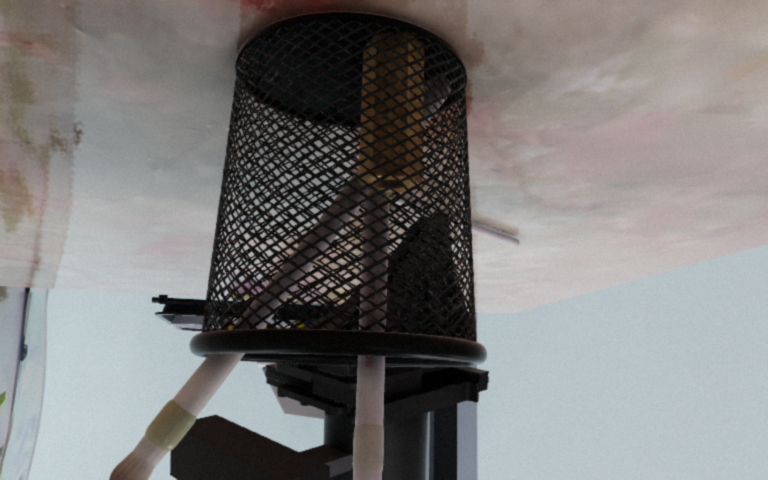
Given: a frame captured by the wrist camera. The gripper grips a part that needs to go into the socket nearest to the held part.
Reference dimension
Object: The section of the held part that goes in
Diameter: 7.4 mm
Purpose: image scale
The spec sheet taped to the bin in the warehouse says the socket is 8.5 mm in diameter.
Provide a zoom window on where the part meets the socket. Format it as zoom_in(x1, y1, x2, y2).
zoom_in(320, 160, 420, 260)
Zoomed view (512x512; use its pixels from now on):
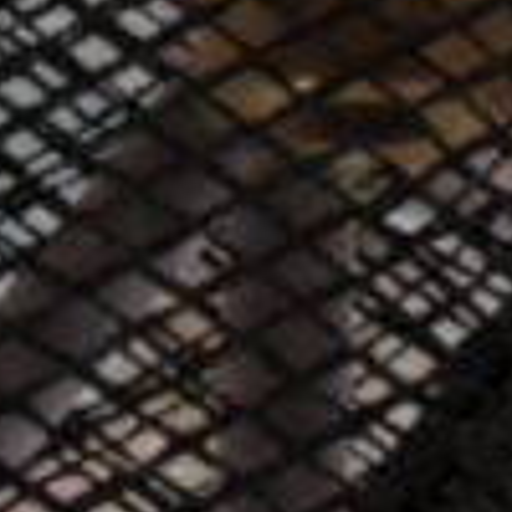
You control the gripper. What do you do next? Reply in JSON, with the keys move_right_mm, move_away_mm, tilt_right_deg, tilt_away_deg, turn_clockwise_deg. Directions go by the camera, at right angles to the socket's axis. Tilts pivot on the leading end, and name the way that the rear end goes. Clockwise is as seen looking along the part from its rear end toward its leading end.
{"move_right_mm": 3.7, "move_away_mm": -3.4, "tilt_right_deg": 0, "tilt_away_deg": 12, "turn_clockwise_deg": 0}
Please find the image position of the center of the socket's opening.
(358, 125)
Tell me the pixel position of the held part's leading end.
(292, 155)
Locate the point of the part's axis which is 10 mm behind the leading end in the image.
(287, 310)
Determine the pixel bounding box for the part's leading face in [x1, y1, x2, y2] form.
[240, 129, 344, 180]
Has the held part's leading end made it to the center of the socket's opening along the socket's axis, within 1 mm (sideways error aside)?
yes
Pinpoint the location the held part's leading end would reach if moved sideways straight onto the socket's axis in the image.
(358, 139)
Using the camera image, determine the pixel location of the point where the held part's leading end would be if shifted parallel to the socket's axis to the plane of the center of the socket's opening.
(292, 141)
